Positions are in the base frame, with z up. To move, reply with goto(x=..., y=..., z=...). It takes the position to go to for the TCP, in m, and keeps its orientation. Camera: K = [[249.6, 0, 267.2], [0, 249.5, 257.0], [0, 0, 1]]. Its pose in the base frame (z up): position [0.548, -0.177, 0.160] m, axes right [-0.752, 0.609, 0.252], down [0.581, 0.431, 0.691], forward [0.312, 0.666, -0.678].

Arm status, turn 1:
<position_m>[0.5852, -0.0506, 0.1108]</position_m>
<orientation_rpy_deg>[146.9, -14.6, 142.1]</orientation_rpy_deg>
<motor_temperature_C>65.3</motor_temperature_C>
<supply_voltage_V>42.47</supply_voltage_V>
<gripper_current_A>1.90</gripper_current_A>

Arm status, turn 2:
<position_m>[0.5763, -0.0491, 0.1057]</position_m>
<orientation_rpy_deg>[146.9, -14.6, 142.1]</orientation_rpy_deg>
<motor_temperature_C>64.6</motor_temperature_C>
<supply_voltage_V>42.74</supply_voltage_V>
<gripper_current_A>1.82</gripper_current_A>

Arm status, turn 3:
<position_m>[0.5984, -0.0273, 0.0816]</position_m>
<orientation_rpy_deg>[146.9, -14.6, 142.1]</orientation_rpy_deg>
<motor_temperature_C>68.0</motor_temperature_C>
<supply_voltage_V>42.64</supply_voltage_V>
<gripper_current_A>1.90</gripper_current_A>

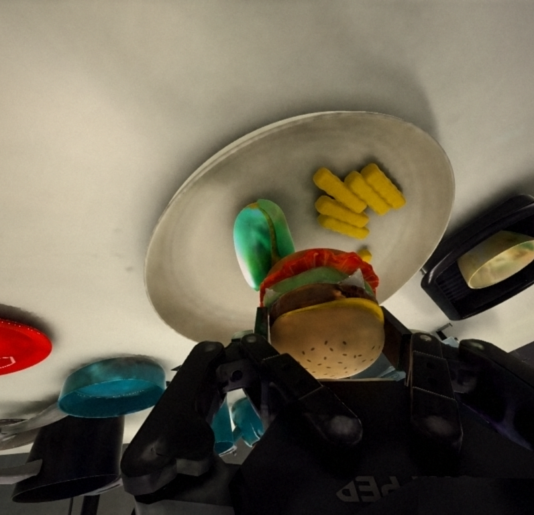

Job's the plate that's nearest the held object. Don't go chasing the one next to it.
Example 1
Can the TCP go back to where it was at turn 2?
goto(x=0.5763, y=-0.0491, z=0.1057)
